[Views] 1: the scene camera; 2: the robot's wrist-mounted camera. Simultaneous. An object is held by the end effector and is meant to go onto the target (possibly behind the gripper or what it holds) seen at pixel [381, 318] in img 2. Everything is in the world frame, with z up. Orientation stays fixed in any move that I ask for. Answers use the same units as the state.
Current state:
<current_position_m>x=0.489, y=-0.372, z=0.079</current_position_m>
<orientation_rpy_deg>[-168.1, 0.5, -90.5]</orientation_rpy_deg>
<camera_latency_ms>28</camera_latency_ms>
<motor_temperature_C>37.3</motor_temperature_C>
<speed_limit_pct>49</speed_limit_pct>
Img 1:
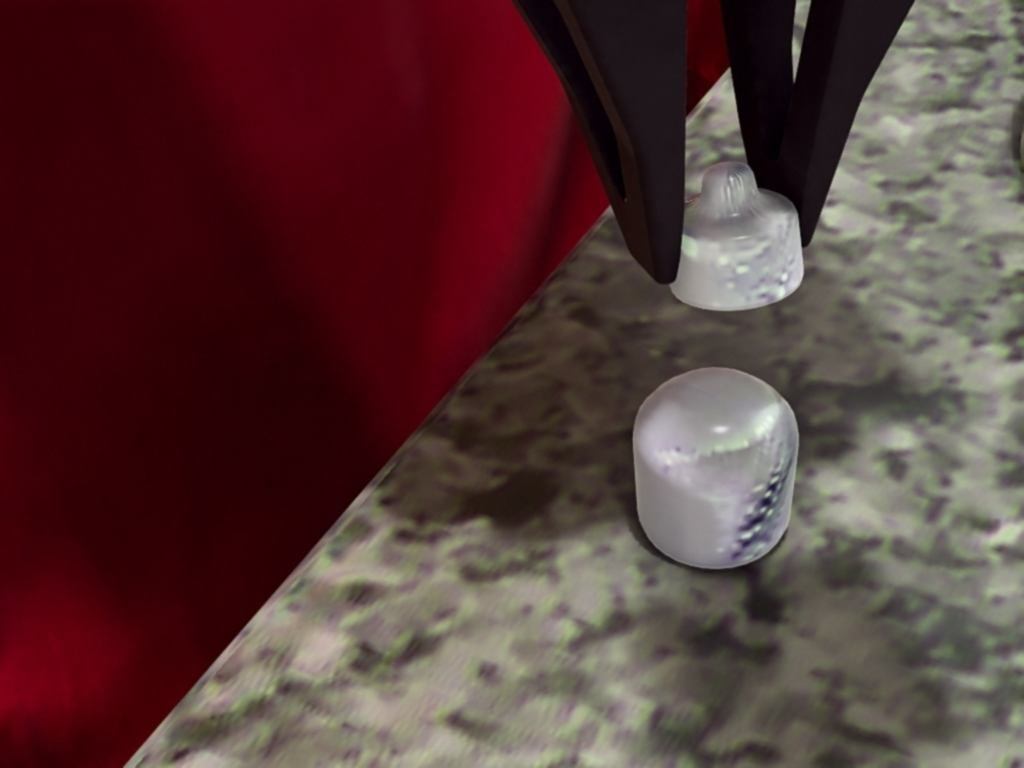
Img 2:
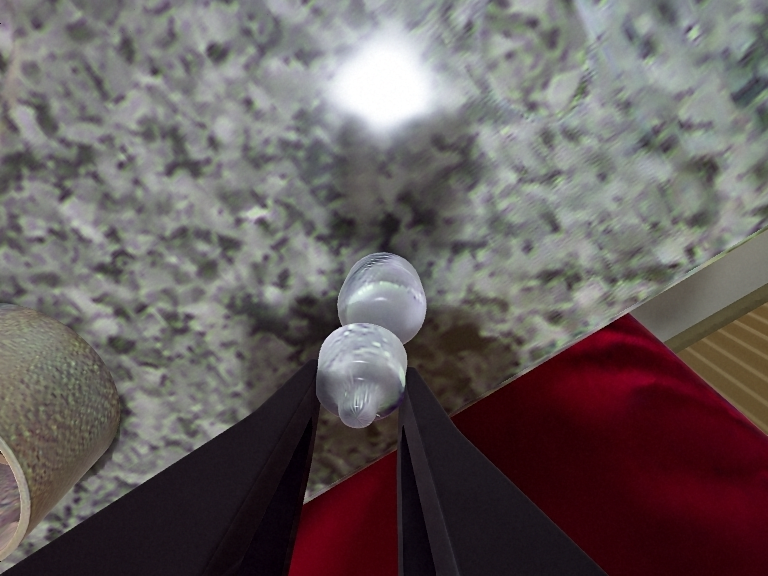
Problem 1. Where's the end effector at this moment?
x=0.489, y=-0.372, z=0.079
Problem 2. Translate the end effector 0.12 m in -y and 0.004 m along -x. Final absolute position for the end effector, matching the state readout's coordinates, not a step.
x=0.485, y=-0.492, z=0.079
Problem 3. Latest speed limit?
49%
